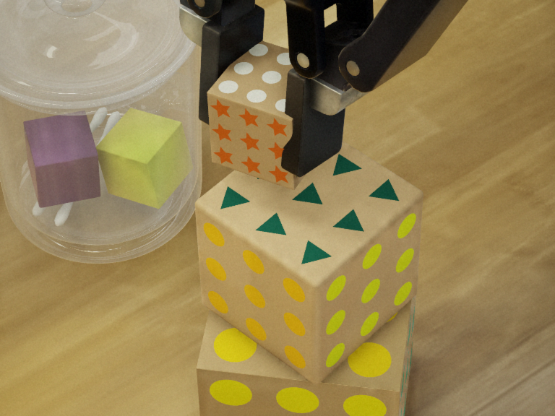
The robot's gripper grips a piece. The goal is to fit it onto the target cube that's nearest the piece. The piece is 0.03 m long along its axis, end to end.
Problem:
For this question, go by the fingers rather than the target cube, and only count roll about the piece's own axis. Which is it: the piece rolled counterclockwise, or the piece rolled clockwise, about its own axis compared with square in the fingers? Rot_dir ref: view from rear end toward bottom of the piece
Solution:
counterclockwise

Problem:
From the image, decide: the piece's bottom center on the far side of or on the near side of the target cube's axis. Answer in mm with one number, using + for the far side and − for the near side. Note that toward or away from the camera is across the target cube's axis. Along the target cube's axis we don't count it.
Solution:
0.6

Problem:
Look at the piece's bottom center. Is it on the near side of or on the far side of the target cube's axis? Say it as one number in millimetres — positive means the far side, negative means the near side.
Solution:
0.6

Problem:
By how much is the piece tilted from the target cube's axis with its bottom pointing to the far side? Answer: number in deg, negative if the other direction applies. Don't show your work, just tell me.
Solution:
-4

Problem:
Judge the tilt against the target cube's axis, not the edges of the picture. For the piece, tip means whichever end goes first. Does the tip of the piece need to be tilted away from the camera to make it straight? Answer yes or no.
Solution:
yes

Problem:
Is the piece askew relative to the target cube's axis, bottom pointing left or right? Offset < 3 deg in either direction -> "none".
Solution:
none

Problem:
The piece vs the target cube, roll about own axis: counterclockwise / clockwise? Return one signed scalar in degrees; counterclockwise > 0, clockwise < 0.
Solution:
15

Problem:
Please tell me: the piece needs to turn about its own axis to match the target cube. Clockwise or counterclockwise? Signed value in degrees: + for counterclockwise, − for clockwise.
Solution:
-15

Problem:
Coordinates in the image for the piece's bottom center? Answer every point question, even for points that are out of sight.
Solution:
[274, 148]

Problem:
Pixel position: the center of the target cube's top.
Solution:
[309, 195]

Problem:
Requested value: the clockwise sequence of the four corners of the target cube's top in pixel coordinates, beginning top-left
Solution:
[193, 200], [302, 112], [425, 190], [316, 285]

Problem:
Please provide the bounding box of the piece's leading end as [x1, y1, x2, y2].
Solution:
[210, 107, 336, 191]

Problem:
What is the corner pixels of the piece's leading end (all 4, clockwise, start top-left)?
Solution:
[255, 107], [336, 134], [294, 191], [210, 163]

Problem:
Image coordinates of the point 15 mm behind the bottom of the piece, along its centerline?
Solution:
[272, 113]

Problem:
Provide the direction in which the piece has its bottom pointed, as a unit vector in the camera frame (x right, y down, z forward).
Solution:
[0.03, 0.71, 0.70]

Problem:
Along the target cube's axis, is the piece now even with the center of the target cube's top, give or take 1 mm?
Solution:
no

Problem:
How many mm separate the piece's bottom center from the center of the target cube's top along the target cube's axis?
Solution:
21.7 mm

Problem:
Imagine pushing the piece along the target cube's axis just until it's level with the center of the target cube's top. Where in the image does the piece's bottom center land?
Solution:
[275, 194]

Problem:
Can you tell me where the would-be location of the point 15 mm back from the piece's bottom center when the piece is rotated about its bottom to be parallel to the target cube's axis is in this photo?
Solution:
[273, 115]

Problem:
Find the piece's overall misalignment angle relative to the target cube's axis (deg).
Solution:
4
